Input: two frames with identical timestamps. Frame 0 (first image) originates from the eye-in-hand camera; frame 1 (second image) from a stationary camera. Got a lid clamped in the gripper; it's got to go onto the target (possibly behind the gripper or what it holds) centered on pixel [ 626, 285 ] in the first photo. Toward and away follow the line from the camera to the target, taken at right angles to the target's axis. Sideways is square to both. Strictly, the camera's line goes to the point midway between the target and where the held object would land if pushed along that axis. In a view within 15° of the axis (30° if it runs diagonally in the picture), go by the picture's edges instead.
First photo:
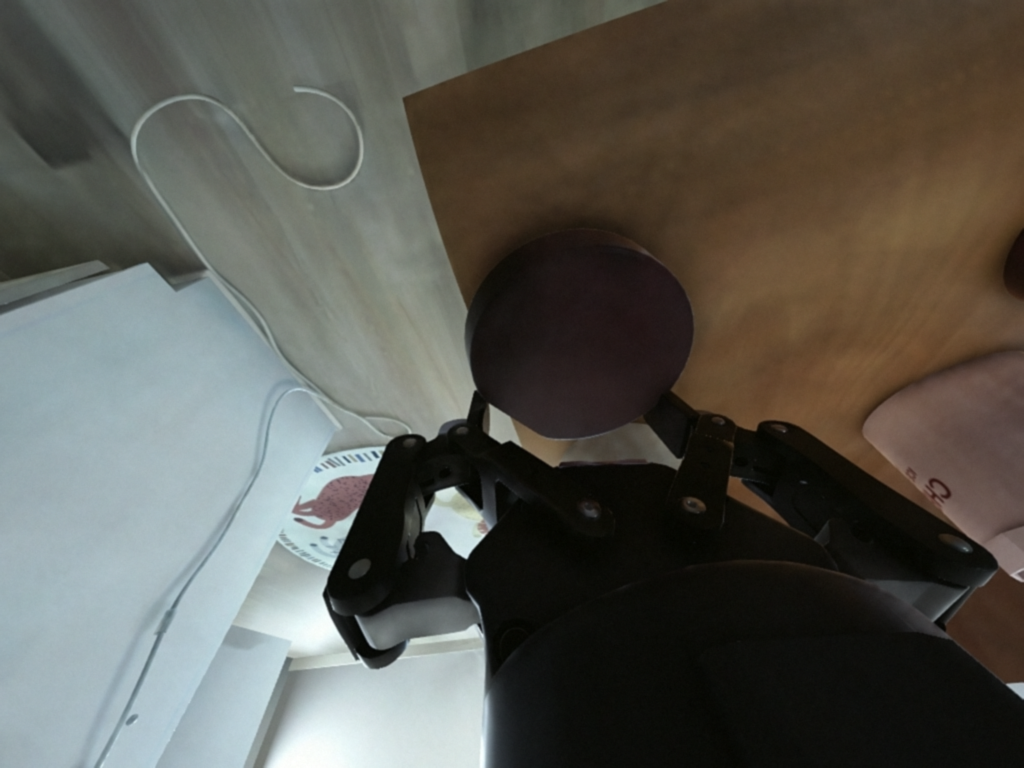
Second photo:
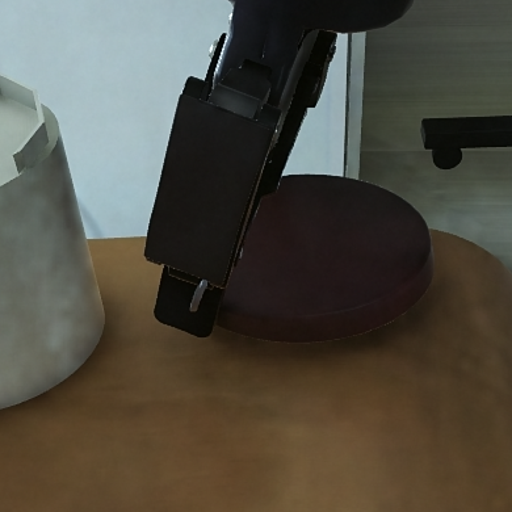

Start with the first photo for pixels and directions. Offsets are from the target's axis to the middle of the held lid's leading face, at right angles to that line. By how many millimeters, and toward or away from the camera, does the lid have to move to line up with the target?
6 mm toward the camera.
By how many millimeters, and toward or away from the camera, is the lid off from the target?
6 mm away from the camera.
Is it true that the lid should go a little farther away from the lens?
No
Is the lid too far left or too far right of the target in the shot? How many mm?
Left, 35 mm
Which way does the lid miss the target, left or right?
left
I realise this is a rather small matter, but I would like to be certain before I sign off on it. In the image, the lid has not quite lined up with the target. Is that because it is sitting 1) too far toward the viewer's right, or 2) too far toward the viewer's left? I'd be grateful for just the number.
2
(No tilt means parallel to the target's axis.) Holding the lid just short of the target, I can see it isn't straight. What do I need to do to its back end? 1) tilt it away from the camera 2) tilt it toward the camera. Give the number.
2
